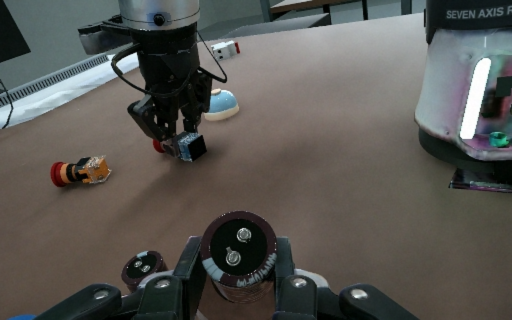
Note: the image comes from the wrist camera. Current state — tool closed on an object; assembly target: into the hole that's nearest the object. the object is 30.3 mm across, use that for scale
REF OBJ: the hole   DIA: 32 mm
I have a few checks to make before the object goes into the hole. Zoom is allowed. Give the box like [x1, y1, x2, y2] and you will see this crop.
[190, 200, 310, 320]
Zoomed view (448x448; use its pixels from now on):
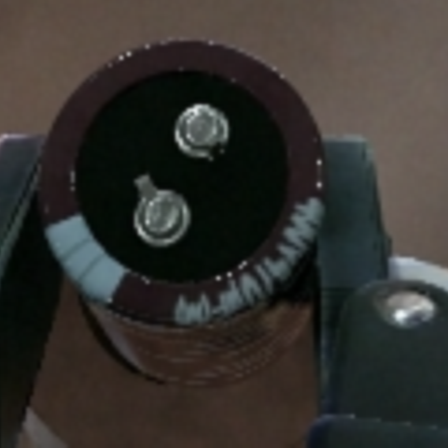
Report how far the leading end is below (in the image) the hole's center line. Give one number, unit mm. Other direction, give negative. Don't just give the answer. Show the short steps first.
Leading end at [205, 269], hole at [185, 270]
Gap along the axis ≈ 18.3 mm
Pushed straight in, it lands at [194, 300]
Its miss has a component of 29.2 px toward the bottom of the picture
Scale that way ≈ 7.01 px/mm
Offset = 29.2 / 7.01 = 4.2 mm
Answer: 4.2
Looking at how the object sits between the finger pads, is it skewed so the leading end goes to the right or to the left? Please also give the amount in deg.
0°
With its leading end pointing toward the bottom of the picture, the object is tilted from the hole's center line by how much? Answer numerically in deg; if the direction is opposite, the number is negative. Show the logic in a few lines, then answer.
Leading end at [205, 269]
30 mm back along its center line: [191, 210]
If it were straight, that would be at [230, 205]
The difference has a component of 5.9 px toward the bottom of the picture
At about 8.74 px/mm, that's 5.9 / 8.74 = 0.7 mm
Its back end leans asin(0.7 / 30) = 1° that way, so its leading end points toward the top of the picture
Answer: -1
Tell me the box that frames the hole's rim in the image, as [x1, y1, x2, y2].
[77, 164, 293, 386]
